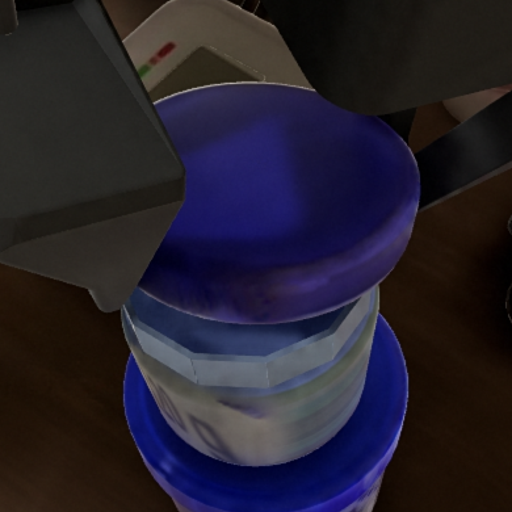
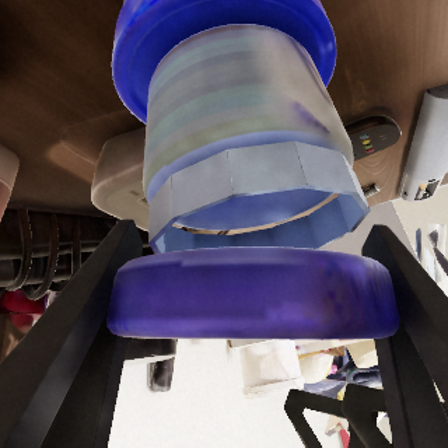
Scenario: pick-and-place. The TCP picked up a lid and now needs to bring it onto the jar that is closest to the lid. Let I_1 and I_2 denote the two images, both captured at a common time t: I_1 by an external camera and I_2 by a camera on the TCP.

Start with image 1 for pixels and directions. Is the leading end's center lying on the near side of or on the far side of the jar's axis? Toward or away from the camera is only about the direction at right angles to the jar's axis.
Far side
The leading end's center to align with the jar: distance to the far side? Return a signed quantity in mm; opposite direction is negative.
-1
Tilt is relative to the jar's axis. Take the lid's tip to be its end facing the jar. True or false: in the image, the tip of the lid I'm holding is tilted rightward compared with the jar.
False
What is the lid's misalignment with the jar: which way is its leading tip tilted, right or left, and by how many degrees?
Left, 6.4 degrees
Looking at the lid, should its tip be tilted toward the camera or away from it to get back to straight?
away
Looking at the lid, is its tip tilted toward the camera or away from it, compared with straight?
toward
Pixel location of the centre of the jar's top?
(242, 248)
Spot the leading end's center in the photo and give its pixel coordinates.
(254, 221)
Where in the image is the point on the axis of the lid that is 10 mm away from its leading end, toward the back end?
(256, 177)
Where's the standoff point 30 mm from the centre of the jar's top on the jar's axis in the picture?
(227, 132)
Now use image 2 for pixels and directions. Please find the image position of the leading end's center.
(252, 266)
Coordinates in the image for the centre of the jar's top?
(261, 236)
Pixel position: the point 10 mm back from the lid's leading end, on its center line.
(253, 316)
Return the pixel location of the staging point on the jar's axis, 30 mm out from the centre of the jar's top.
(291, 394)
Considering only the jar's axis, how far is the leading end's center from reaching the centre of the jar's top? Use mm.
6 mm
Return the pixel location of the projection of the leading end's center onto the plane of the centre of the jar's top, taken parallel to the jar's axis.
(248, 238)
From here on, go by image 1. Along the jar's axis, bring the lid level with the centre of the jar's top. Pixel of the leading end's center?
(256, 242)
